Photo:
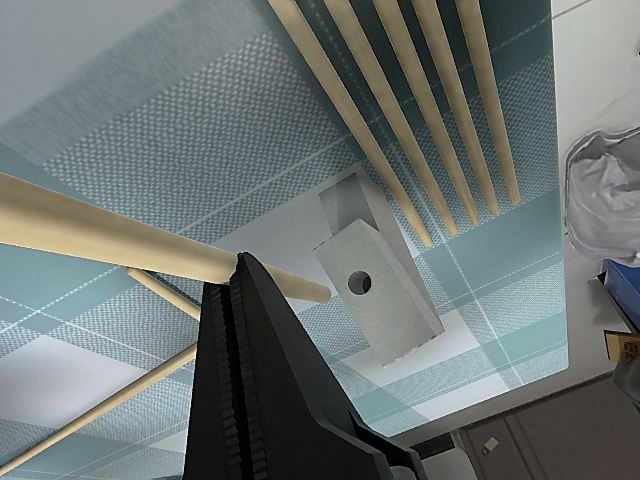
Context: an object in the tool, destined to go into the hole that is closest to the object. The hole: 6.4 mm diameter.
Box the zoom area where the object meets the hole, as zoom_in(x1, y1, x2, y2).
zoom_in(250, 250, 410, 410)
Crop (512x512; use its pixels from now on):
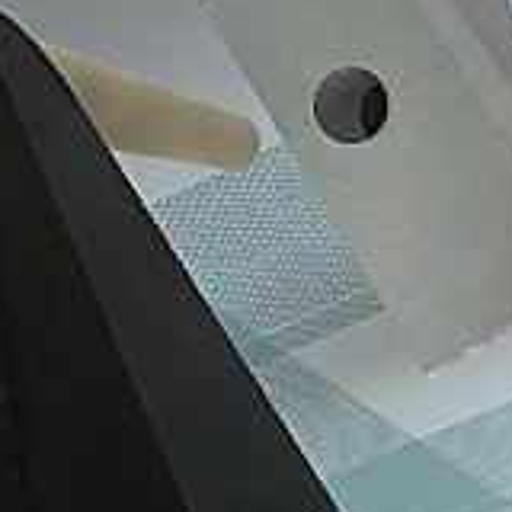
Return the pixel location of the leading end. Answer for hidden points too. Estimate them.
[236, 143]
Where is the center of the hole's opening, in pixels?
[350, 105]
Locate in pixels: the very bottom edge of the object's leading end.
[236, 171]
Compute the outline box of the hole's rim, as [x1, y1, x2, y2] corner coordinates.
[313, 66, 388, 144]
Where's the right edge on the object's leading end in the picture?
[263, 142]
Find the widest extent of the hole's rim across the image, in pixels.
78 px
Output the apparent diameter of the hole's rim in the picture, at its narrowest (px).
75 px
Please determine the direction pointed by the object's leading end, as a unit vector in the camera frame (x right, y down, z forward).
[0.34, 0.19, 0.92]
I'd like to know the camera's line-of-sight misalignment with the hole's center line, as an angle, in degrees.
14.2°
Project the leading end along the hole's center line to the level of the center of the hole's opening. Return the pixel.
[299, 148]
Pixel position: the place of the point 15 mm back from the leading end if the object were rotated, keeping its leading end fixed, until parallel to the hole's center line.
[165, 137]
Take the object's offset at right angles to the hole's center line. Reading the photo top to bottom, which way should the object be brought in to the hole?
Toward the top
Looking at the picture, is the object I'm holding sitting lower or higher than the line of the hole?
lower
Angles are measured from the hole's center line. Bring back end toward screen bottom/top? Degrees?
Toward screen bottom, 3.6°
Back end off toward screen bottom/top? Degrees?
Toward screen top, 3.6°
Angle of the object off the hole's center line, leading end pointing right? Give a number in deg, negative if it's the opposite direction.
1.4
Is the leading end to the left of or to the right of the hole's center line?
Left
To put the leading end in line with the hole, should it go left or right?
Right
